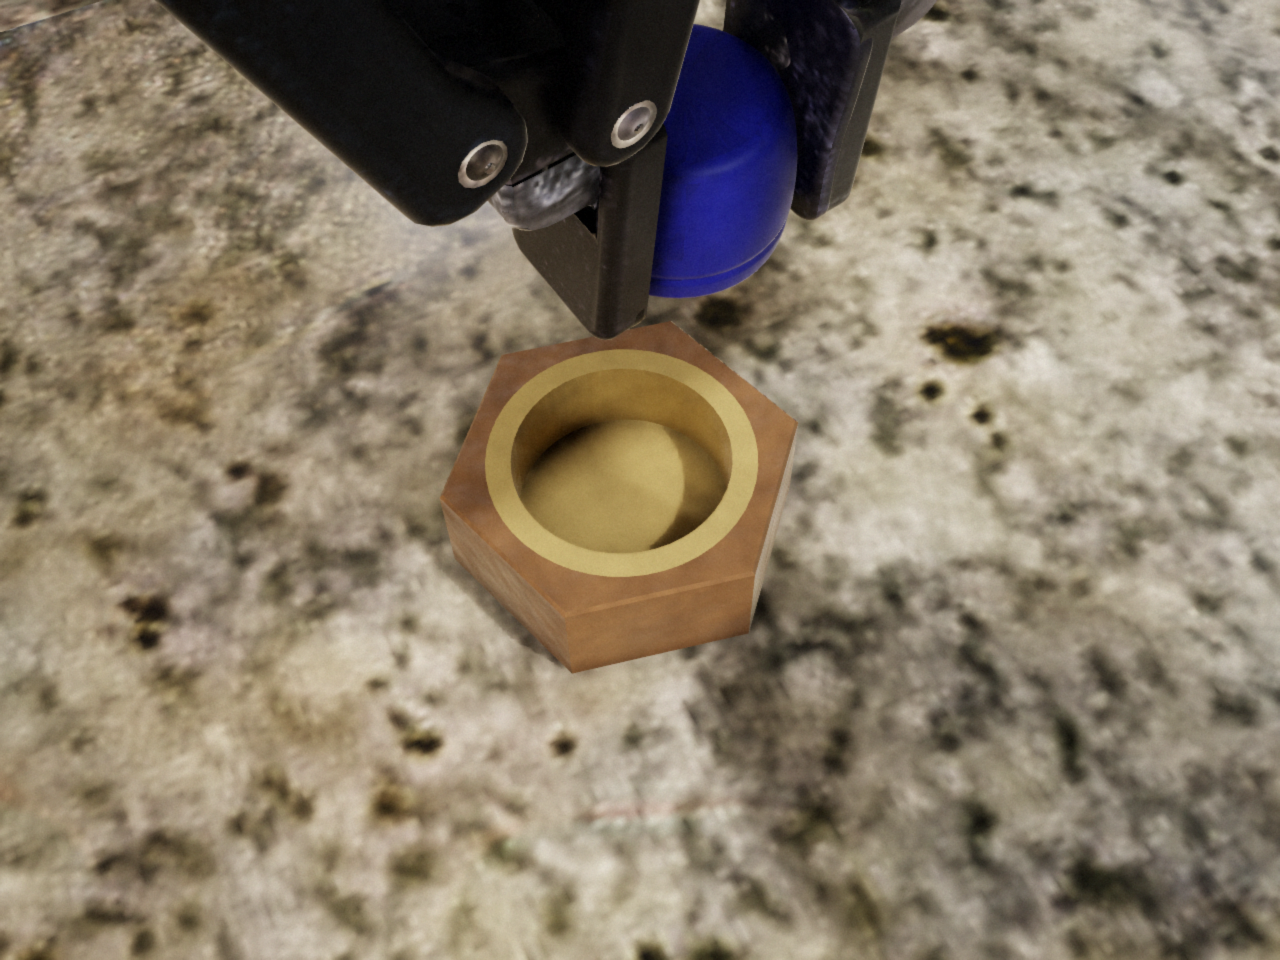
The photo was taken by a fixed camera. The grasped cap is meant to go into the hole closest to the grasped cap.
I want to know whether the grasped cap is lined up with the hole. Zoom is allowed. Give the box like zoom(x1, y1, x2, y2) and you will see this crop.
zoom(220, 0, 990, 770)
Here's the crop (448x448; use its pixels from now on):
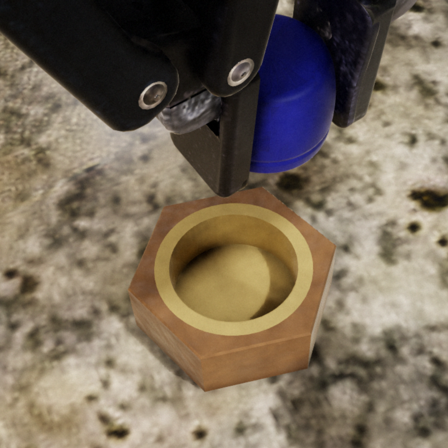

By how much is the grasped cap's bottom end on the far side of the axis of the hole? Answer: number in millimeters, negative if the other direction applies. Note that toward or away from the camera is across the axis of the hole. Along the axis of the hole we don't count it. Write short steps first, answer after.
Leading end at (263,125), hole at (233,266)
Gap along the axis ≈ 30.8 mm
Pushed straight in, it lands at (263,205)
Its miss has a component of 59.4 px farther from the camera
Scale that way ≈ 3.12 px/mm
Offset = 59.4 / 3.12 = 19.0 mm
=> +19.0

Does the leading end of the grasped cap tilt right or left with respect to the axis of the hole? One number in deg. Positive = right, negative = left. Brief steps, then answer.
Leading end at (263,125)
20 mm back along its center line: (269,64)
If it were straight, that would be at (264,60)
The difference has a component of 4.7 px right
At about 4.66 px/mm, that's 4.7 / 4.66 = 1.0 mm
Its upper end leans asin(1.0 / 20) = 3° that way, so its leading end points left
=> -3

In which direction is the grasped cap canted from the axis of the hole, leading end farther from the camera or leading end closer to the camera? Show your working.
If it were straight, the grasped cap would be seen about 43° from end-on
It's seen about 40° from end-on
Its upper end leans 43 - 40 = 3° closer to the camera, so its leading end points farther from the camera
=> farther

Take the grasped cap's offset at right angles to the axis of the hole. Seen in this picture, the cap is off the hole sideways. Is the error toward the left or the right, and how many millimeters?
Toward the right, 8.0 mm
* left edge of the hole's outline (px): (169,267)
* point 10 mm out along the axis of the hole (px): (232,243)
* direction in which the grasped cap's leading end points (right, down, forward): [-0.04, 0.49, 0.87]
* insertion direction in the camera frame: [0.02, 0.54, 0.84]
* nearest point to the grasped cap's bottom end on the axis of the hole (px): (230,189)
